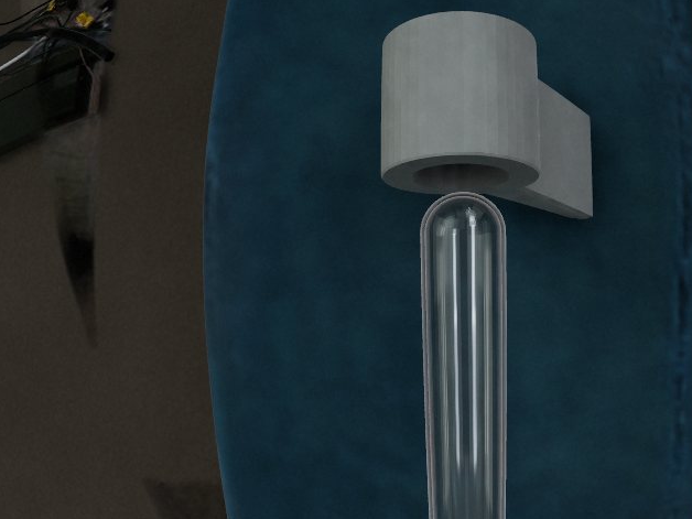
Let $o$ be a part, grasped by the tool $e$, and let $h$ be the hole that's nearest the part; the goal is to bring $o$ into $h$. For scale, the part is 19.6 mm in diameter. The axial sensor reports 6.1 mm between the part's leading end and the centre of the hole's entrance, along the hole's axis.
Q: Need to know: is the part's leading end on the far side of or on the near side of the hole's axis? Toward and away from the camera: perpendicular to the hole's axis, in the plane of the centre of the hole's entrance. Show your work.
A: Leading end at x=462, y=192, hole at x=460, y=177
Gap along the axis ≈ 6.1 mm
Pushed straight in, it lands at x=462, y=168
Its miss has a component of 8.7 px to the near side
Scale that way ≈ 1.09 px/mm
Offset = 8.7 / 1.09 = 8.0 mm
=> near side

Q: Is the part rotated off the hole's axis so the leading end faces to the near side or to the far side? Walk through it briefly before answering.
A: Leading end at x=462, y=192
50 mm back along its center line: x=465, y=400
If it were straight, that would be at x=465, y=401
The difference has a component of 1.4 px to the far side
At about 0.53 px/mm, that's 1.4 / 0.53 = 2.6 mm
Its tail end leans asin(2.6 / 50) = 3° that way, so its leading end points to the near side
=> near side

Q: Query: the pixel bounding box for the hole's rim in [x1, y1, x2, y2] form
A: [410, 163, 510, 188]

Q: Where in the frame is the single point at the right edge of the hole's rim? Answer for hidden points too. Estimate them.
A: x=510, y=177

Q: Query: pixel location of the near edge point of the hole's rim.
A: x=460, y=163

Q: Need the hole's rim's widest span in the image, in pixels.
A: 100

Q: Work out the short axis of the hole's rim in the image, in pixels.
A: 25

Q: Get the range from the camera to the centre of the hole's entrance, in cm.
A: 14.6 cm

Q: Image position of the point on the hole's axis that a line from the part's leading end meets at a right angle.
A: x=460, y=200
